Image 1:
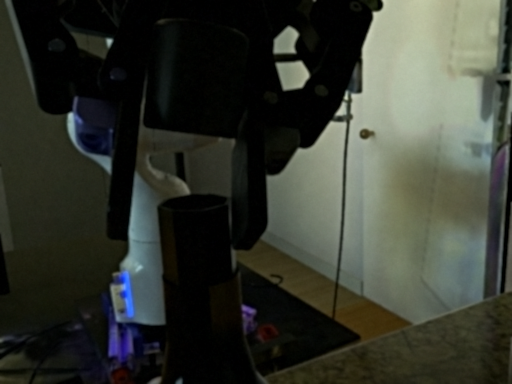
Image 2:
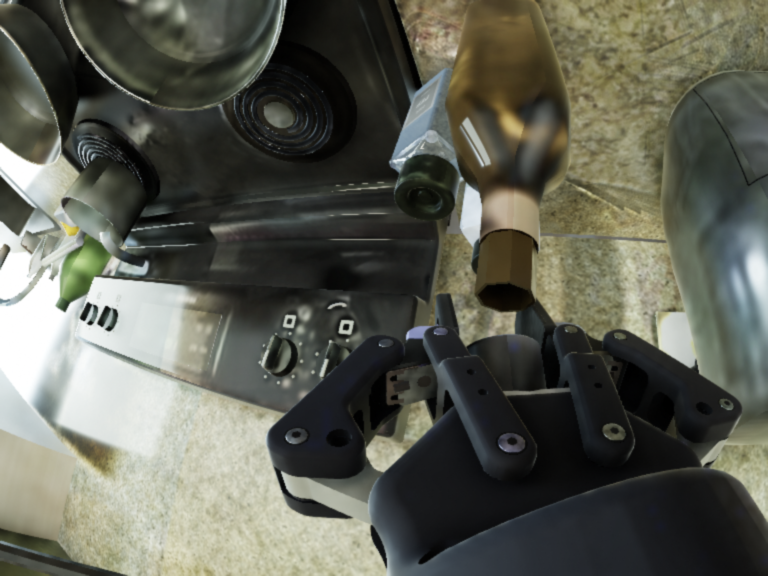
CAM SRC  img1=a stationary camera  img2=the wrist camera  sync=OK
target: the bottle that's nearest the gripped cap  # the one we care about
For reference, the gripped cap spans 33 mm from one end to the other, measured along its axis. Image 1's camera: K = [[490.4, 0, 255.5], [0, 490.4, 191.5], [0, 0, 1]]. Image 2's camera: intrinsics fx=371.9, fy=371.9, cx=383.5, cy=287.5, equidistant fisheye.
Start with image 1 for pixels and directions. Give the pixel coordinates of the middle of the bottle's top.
(195, 201)
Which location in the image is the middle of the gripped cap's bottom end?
(190, 133)
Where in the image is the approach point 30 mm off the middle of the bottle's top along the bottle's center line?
(188, 112)
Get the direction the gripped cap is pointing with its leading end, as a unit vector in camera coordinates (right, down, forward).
[-0.13, 0.99, 0.11]
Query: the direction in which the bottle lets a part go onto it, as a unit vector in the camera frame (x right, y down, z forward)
[0.05, 0.97, 0.22]
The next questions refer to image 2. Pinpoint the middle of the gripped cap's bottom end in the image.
(500, 350)
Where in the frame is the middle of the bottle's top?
(505, 298)
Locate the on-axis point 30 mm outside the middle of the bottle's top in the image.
(498, 367)
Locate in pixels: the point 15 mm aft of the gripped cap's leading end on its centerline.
(503, 388)
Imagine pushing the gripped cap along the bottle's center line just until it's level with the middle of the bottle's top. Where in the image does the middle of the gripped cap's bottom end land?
(505, 298)
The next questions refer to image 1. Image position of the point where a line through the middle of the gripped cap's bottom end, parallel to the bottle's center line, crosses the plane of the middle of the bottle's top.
(195, 201)
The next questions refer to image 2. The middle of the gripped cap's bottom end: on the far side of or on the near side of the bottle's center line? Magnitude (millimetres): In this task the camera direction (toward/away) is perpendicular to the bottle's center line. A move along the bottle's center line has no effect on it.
far side, 0.1 mm
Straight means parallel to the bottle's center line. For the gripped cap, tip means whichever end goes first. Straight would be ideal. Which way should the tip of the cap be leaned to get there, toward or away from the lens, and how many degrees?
Toward the lens, 2°
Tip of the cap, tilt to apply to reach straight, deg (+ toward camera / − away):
2°
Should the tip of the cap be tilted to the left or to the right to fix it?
The tip should be tilted to the right.
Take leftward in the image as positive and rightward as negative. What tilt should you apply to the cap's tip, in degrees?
-12°
